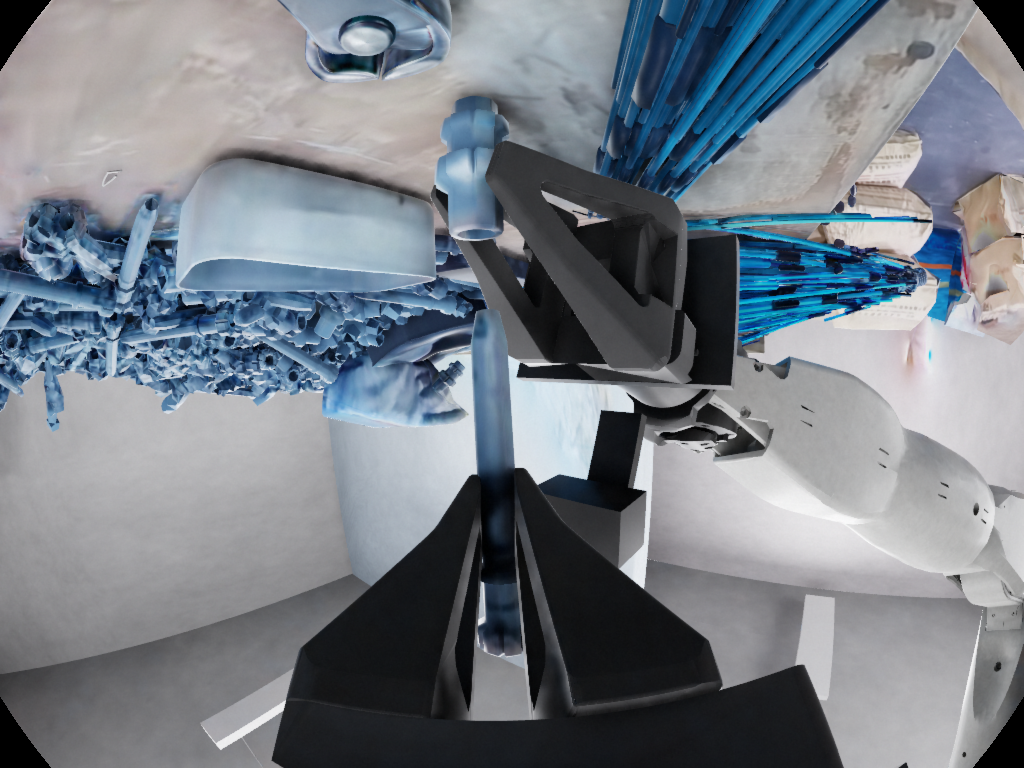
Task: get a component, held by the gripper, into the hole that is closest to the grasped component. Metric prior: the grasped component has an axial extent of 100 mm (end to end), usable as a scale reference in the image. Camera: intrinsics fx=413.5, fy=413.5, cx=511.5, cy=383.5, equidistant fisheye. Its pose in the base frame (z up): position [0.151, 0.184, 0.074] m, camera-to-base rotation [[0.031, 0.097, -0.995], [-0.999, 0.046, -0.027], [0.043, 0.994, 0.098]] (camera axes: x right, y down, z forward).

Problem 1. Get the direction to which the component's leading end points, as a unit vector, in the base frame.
[-0.19, 0.01, -0.98]
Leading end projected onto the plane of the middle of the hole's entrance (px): (484, 239)
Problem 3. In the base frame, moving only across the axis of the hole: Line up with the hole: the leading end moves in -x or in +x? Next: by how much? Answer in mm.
+x, 6.0 mm
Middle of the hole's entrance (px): (476, 234)
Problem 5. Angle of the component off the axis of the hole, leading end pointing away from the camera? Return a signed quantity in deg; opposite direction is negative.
11
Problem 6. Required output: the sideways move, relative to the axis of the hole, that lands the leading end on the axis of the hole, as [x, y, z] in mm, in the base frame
[6.0, 2.0, 0.0]
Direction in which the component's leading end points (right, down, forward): [-0.06, -0.99, 0.09]
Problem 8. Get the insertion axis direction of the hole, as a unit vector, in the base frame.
[0.00, 0.00, -1.00]
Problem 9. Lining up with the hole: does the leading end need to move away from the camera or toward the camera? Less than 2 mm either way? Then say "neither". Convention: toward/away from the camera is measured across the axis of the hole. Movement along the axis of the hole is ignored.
Toward
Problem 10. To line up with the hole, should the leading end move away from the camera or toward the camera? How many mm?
Toward, 6.0 mm
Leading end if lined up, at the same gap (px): (479, 310)
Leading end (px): (487, 312)
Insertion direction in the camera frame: [-0.04, -0.99, -0.10]
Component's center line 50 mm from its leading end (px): (497, 488)
